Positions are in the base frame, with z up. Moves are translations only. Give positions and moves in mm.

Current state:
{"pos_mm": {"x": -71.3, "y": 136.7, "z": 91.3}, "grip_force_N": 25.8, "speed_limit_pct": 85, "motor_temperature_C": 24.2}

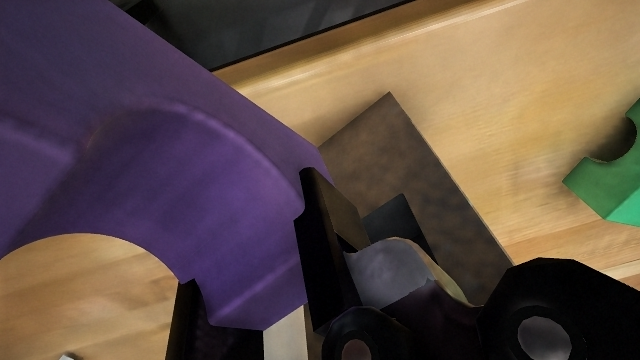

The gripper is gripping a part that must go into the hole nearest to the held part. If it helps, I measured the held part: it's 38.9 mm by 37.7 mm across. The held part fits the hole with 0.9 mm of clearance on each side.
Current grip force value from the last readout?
25.8 N
